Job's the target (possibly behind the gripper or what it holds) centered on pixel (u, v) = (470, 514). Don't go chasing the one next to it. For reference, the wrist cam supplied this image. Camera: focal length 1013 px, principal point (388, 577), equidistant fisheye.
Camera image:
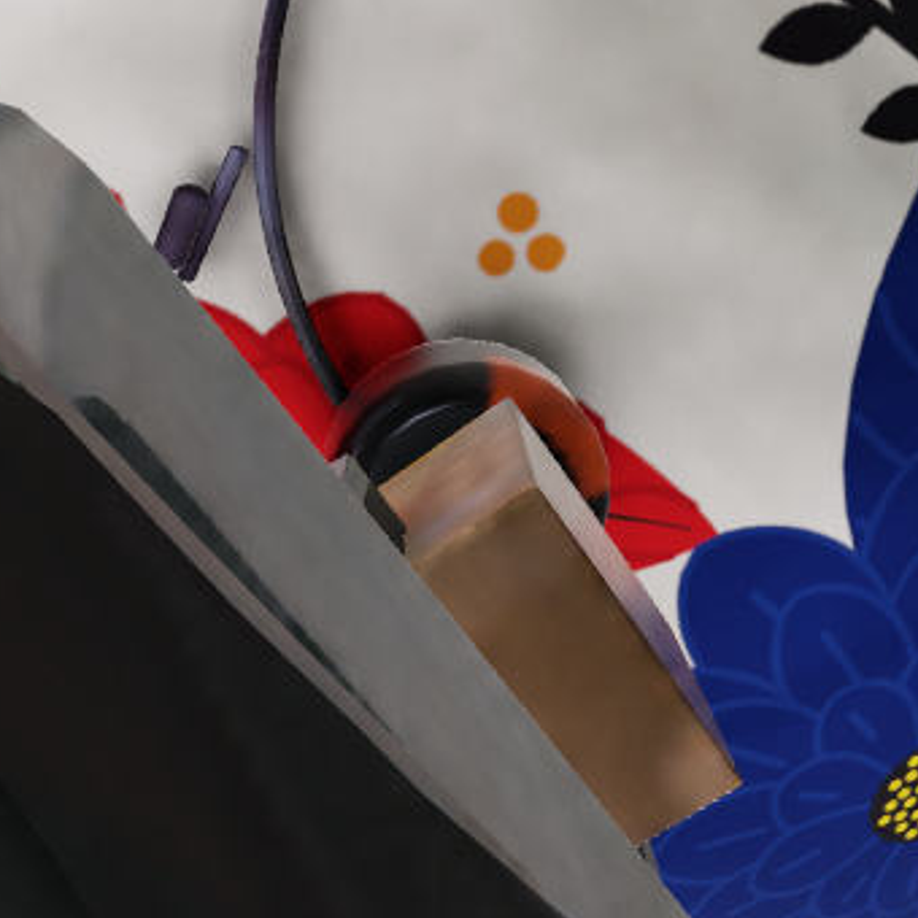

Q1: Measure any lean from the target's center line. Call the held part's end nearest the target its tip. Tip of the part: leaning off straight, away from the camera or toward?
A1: Away
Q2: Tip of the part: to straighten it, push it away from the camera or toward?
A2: Toward
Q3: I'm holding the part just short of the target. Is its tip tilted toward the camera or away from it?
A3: Away from the camera.
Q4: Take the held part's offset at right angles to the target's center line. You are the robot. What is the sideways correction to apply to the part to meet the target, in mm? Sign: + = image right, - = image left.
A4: +5 mm
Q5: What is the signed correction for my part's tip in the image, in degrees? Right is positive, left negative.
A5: -4°
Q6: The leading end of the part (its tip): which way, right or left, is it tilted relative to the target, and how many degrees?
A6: Right, 4°
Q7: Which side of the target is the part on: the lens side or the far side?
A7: the far side
